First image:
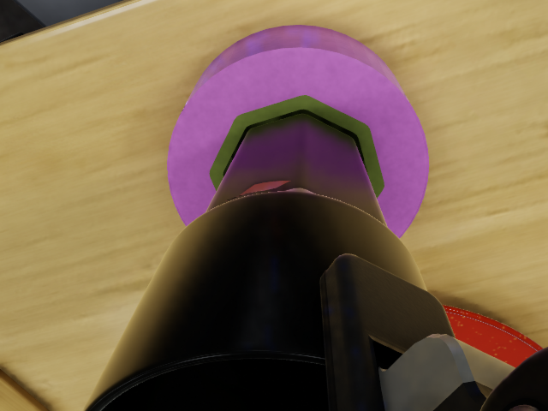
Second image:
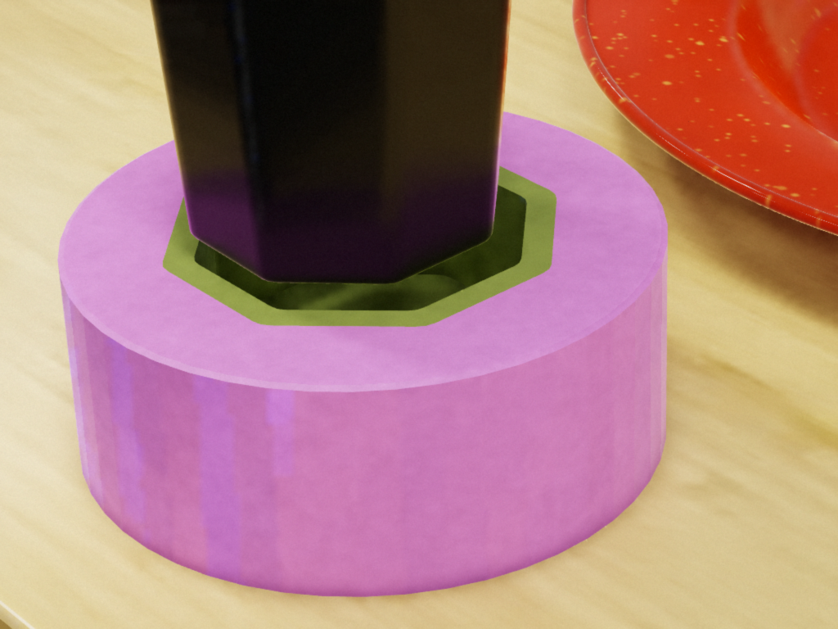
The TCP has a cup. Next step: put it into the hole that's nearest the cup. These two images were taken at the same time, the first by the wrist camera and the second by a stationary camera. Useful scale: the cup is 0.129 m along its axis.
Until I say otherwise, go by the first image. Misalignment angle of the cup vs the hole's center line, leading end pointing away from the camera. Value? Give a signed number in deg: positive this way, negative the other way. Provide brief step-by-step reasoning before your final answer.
If it were straight, the cup would be seen about 27° from end-on
It's seen about 27° from end-on
Its tail end leans 27 - 27 = 0°
So: 0
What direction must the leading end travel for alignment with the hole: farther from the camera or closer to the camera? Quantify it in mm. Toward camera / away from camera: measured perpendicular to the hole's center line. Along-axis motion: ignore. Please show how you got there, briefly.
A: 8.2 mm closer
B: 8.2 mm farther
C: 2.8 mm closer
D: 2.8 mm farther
The first image: leading end at [296, 178], hole at [296, 179]
The second image: leading end at [346, 209], hole at [362, 229]
Let g be the gap along the axis, d the offset away from the first image's camera, and s the offset to the right in the first image
s ≈ 0.0 mm
In the first image it looks -0.4 mm out along the axis: 0.46 g + 0.89 d = -0.4
In the second image it looks 3.6 mm out along the axis: 0.88 g + 0.17 d + 0.44 s = 3.6
Solving: g = 4.6 mm, d = -2.8 mm
So: D
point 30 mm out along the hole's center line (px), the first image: [297, 219]
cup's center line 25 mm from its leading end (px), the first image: [294, 211]
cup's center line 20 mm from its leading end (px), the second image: [341, 103]
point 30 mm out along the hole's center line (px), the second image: [354, 68]
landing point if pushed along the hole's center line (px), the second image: [347, 233]
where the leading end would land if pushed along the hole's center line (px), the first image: [296, 173]
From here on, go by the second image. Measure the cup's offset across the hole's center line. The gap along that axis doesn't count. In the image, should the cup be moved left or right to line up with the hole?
Right
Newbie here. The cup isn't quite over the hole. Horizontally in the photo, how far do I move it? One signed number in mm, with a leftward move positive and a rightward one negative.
-2.6 mm
